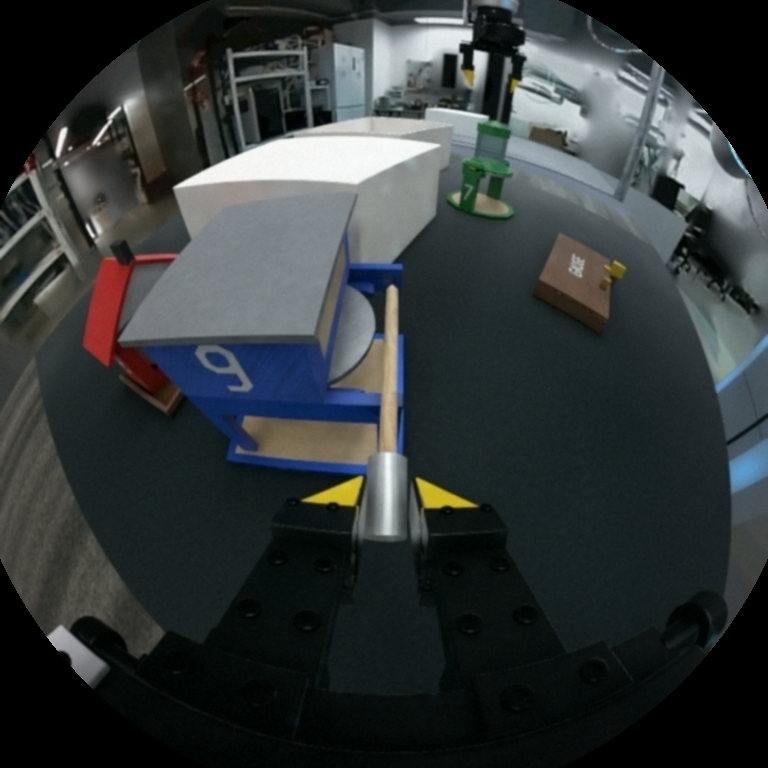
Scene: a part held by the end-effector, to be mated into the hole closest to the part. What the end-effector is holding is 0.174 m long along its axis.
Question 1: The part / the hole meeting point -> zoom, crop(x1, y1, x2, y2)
crop(350, 240, 450, 340)
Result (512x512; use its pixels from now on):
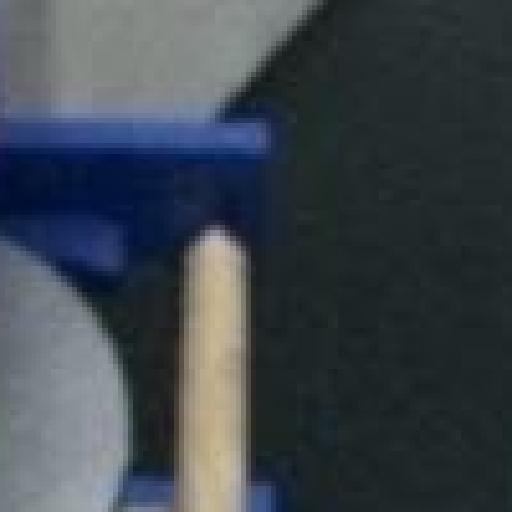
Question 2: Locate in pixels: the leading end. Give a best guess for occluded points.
(216, 239)
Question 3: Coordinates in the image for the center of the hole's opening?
(196, 206)
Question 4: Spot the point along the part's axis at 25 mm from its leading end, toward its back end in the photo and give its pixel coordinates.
(214, 336)
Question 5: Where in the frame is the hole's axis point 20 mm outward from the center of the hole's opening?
(193, 286)
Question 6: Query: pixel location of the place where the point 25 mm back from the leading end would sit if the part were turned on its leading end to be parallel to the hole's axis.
(212, 352)
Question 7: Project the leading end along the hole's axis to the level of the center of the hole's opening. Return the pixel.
(218, 184)
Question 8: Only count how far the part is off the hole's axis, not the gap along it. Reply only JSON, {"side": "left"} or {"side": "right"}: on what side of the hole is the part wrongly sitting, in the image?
{"side": "right"}
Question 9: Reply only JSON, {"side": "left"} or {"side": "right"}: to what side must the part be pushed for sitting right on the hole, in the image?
{"side": "left"}
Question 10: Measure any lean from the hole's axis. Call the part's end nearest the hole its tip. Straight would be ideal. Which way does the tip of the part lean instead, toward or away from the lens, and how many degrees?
Away from the lens, 7°
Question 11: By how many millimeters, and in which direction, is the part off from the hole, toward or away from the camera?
4 mm toward the camera
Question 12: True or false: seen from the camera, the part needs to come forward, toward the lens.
False
